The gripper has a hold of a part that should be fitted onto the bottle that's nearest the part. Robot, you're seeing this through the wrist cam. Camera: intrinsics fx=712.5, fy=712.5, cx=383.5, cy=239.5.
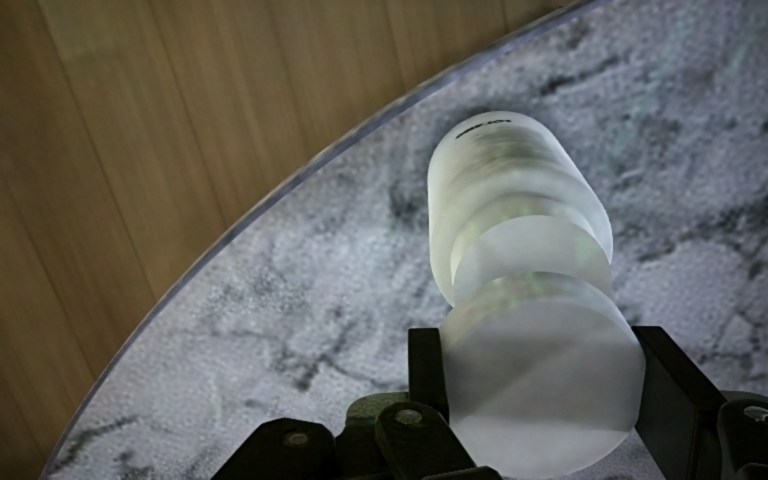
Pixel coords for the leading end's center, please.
[529, 362]
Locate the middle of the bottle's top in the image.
[531, 288]
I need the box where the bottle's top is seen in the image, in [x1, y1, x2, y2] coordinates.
[452, 215, 612, 356]
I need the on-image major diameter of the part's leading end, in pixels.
204 px
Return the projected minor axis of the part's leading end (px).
173 px
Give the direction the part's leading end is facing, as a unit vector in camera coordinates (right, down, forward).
[0.00, -0.36, 0.93]
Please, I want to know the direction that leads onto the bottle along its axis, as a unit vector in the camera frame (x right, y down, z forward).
[0.05, -0.38, 0.92]
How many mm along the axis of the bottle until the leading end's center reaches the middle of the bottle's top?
23.2 mm
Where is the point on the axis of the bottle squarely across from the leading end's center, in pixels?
[546, 334]
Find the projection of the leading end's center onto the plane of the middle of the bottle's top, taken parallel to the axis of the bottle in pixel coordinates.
[517, 314]
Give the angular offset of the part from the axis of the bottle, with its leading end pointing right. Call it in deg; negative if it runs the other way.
-3
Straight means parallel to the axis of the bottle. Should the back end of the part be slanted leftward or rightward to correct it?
It should be slanted leftward.
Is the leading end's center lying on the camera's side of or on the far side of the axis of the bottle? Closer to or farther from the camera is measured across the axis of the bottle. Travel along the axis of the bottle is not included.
far side
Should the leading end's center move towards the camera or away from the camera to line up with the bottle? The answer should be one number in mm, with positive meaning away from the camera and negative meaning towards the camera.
-6.2
